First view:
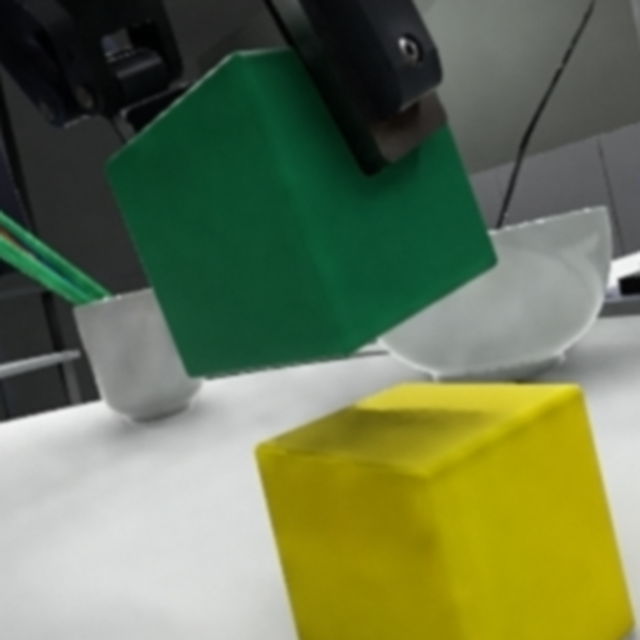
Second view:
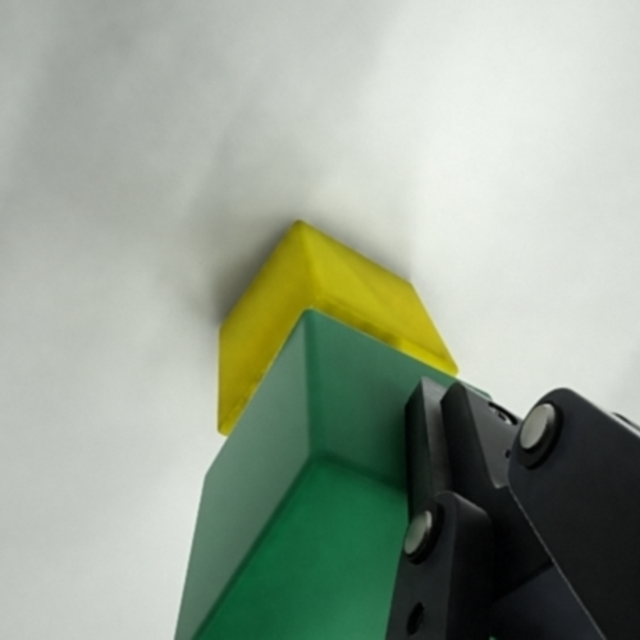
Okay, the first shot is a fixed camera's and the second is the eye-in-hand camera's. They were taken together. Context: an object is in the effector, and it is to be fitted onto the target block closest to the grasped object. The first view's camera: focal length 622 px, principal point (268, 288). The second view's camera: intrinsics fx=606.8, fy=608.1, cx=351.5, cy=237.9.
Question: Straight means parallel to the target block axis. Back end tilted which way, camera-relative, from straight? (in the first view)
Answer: Toward the camera.
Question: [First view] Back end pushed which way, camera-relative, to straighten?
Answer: Away from the camera.
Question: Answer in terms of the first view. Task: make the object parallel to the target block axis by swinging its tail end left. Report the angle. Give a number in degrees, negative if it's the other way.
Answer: -7.7
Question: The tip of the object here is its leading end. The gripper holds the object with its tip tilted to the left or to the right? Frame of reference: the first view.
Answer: The tip is tilted to the right.
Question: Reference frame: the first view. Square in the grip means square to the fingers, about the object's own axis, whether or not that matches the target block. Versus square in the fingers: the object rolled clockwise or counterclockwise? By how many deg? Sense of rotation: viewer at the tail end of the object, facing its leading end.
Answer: 1.3 degrees counterclockwise
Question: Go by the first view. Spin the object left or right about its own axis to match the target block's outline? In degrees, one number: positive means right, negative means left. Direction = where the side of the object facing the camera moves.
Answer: -4.6
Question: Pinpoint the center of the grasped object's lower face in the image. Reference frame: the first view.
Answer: (340, 325)
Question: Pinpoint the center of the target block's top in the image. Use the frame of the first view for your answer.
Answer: (409, 415)
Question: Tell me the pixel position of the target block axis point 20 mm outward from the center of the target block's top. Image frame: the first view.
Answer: (387, 321)
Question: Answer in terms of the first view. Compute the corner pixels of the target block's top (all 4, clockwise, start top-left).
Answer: (248, 445), (402, 381), (585, 382), (420, 473)
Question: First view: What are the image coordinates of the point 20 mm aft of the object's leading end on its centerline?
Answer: (306, 235)
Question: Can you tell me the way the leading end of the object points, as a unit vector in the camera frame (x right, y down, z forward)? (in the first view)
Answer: [0.36, 0.93, 0.05]
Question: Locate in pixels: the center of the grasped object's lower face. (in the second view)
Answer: (347, 434)
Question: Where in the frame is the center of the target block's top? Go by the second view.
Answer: (341, 403)
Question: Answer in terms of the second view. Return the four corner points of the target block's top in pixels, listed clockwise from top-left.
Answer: (317, 296), (463, 372), (360, 491), (214, 435)
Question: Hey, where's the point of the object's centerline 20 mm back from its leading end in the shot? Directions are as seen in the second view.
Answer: (356, 495)
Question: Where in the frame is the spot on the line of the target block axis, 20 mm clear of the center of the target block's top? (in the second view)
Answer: (355, 458)
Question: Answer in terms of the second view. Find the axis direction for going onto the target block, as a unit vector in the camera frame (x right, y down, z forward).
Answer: [-0.18, -0.43, 0.89]
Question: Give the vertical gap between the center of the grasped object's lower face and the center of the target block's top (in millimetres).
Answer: 21.3
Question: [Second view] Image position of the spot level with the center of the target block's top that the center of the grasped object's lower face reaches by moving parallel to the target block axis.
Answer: (333, 376)
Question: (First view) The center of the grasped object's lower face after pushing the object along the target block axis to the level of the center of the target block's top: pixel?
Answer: (363, 424)
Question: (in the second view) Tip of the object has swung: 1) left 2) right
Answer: 2
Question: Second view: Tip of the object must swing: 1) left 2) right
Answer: 1
